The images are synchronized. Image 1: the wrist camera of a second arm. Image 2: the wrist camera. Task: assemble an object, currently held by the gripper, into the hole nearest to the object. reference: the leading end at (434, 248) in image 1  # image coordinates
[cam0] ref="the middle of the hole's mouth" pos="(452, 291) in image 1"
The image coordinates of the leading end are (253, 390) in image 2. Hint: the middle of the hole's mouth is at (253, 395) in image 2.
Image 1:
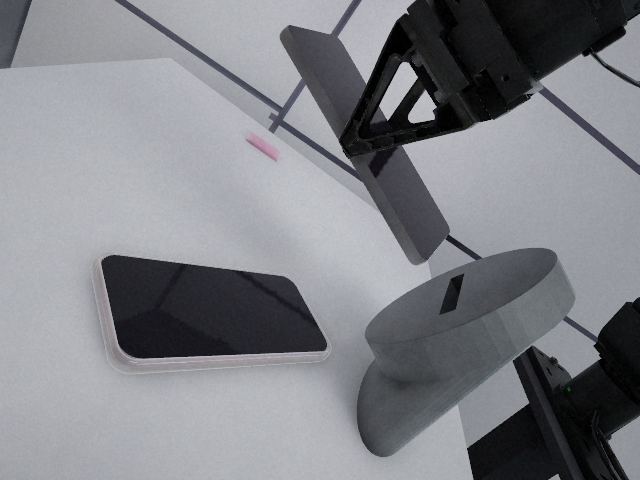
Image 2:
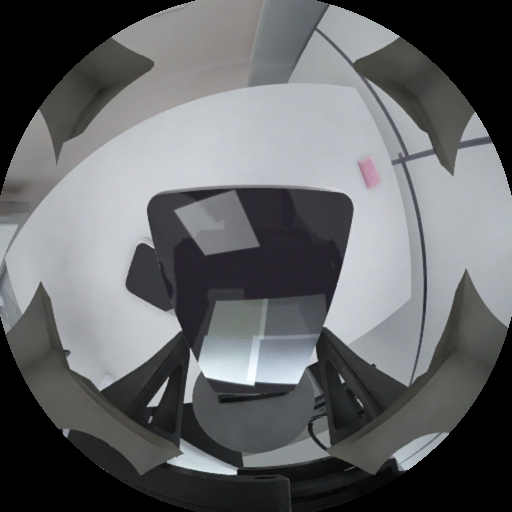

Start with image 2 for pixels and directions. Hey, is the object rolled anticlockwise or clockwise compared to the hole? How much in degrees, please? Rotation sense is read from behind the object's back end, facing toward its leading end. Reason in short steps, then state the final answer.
Across its leading end, its midline runs from (217, 388) to (290, 387)
Matched to the hole, that would run from (216, 393) to (289, 383)
So it's rolled about 8° clockwise
Answer: clockwise, 8°
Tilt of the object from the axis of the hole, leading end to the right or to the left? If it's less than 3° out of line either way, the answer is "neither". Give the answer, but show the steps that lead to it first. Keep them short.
Leading end at (253, 390)
50 mm back along its center line: (253, 368)
If it were straight, that would be at (254, 371)
The difference has a component of 1.8 px to the left
At about 1.41 px/mm, that's 1.8 / 1.41 = 1.3 mm
Its back end leans asin(1.3 / 50) = 1° that way, so its leading end points to the right
Answer: neither
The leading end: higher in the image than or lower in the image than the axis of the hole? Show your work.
Leading end at (253, 390), hole at (253, 395)
Gap along the axis ≈ 32.3 mm
Pushed straight in, it lands at (253, 397)
Its miss has a component of 1.8 px toward the bottom of the picture
Scale that way ≈ 0.82 px/mm
Offset = 1.8 / 0.82 = 2.2 mm
Answer: lower
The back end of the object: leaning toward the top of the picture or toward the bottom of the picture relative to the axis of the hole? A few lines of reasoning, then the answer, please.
Leading end at (253, 390)
50 mm back along its center line: (253, 368)
If it were straight, that would be at (254, 371)
The difference has a component of 3.4 px toward the top of the picture
At about 1.22 px/mm, that's 3.4 / 1.22 = 2.8 mm
Its back end leans asin(2.8 / 50) = 3° that way, so its leading end points toward the bottom of the picture
Answer: up
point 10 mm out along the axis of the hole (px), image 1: (446, 278)
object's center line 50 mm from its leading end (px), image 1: (397, 185)
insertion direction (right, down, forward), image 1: [0.45, 0.89, 0.02]
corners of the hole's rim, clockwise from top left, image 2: (217, 394), (287, 385), (289, 393), (218, 403)
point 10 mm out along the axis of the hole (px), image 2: (253, 393)
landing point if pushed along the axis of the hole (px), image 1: (455, 291)
